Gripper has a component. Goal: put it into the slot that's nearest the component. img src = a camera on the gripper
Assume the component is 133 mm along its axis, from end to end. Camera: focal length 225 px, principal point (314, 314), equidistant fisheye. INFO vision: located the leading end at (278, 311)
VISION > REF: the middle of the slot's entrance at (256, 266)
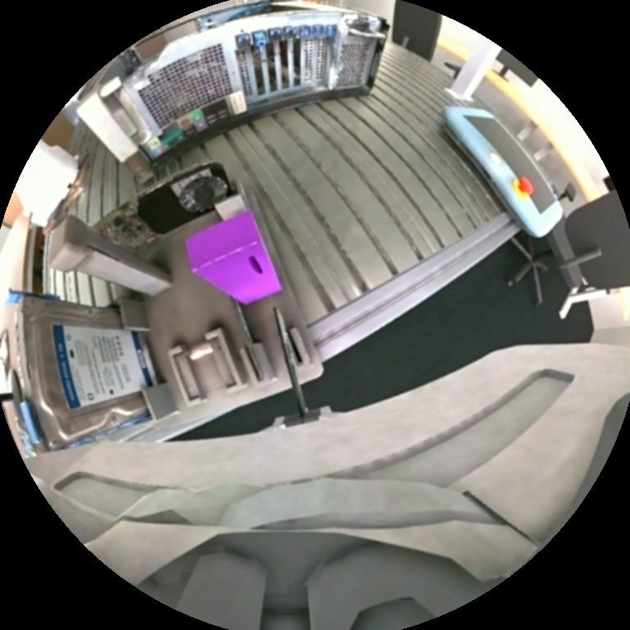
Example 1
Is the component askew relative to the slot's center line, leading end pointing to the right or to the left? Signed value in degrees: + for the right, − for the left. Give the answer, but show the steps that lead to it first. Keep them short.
Leading end at (278, 311)
50 mm back along its center line: (298, 394)
If it were straight, that would be at (309, 389)
The difference has a component of 12.0 px to the left
At about 1.69 px/mm, that's 12.0 / 1.69 = 7.1 mm
Its tail end leans asin(7.1 / 50) = 8° that way, so its leading end points to the right
Final answer: 8

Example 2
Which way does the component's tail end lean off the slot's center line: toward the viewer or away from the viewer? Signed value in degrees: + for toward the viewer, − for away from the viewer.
2

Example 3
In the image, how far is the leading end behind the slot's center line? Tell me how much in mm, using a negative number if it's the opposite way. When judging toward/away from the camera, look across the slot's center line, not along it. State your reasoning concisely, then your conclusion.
Leading end at (278, 311), slot at (256, 266)
Gap along the axis ≈ 30.7 mm
Pushed straight in, it lands at (260, 266)
Its miss has a component of 1.9 px away from the viewer
Scale that way ≈ 0.59 px/mm
Offset = 1.9 / 0.59 = 3.2 mm
Final answer: 3.2
